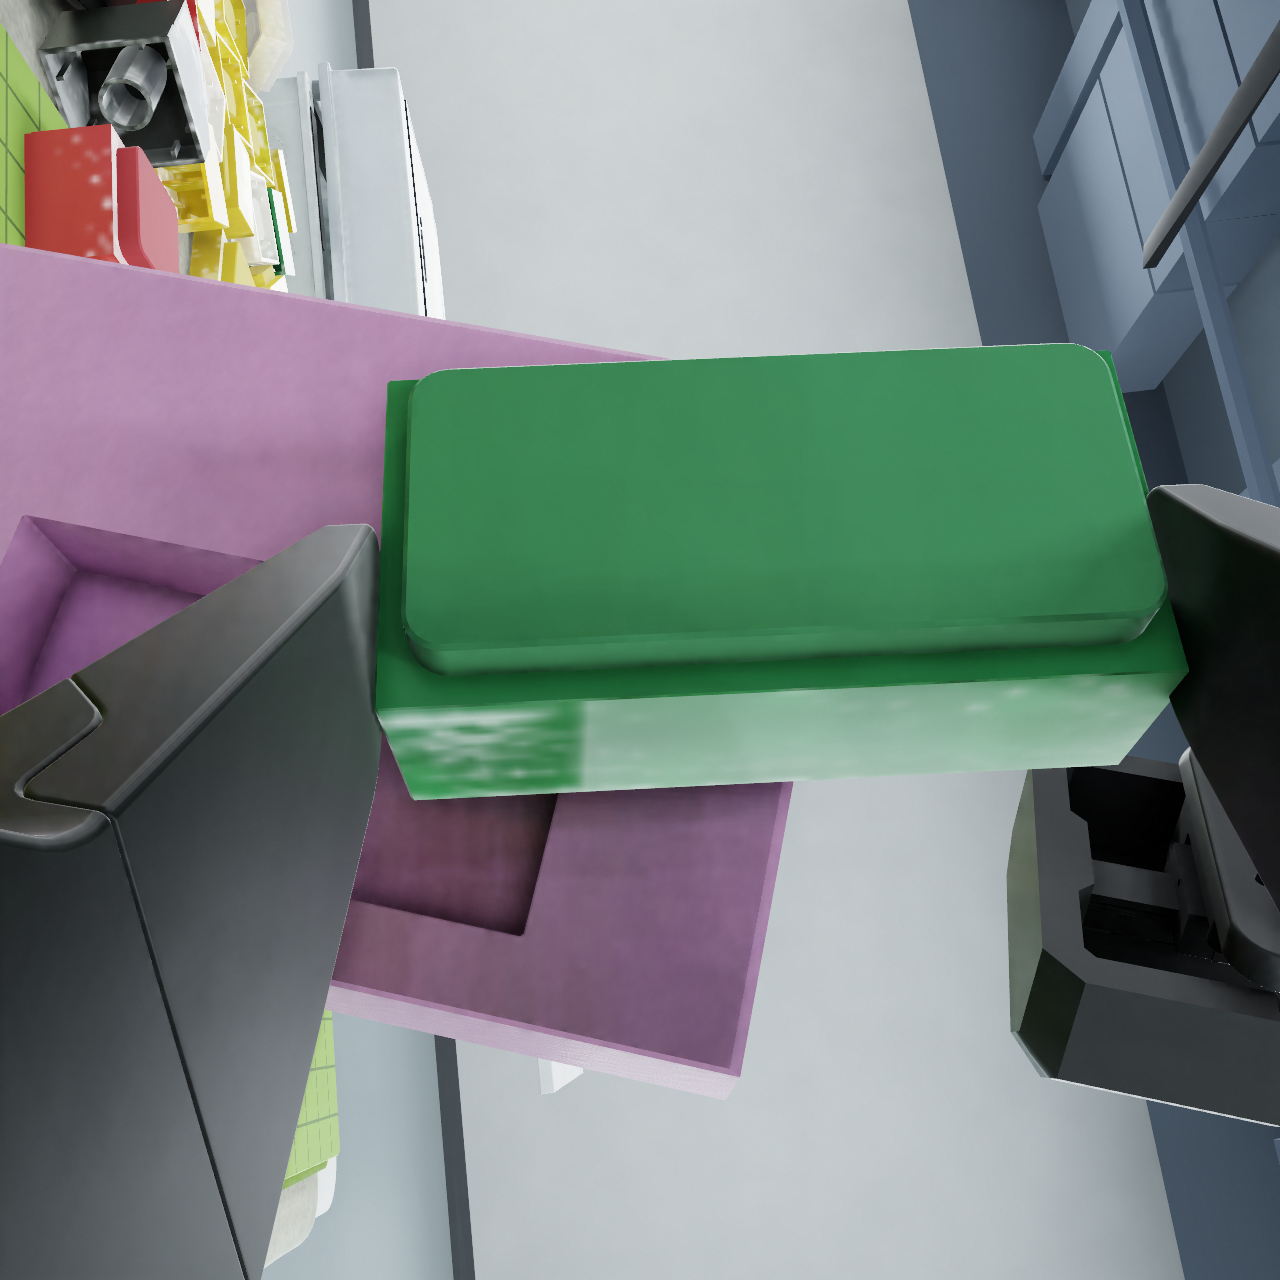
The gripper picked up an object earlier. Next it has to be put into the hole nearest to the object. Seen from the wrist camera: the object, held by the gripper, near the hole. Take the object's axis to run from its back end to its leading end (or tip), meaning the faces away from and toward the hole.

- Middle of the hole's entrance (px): (256, 711)
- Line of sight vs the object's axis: 29°
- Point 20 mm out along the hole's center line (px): (193, 638)
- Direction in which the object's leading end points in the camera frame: [0.00, 0.47, 0.89]
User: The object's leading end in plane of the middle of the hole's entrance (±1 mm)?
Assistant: No
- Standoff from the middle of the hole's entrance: 12.7 mm
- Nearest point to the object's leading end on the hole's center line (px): (218, 667)
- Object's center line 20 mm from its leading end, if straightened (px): (766, 531)
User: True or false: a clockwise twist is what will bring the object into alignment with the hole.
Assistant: True
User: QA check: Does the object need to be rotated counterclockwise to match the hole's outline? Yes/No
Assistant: No
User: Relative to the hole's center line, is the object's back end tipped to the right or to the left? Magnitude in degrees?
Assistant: Right, 3°
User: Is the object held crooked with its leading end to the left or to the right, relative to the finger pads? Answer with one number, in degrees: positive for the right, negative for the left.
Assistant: 0
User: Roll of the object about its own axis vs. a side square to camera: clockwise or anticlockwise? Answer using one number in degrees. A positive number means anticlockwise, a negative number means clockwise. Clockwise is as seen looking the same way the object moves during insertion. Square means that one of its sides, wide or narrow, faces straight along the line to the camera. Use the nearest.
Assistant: 13
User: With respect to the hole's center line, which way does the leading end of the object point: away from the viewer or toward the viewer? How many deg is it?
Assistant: Toward, 5°
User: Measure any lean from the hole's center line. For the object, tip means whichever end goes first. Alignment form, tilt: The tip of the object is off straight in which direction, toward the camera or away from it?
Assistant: The tip is off straight by 5° toward the camera.
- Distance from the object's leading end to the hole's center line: 50.6 mm
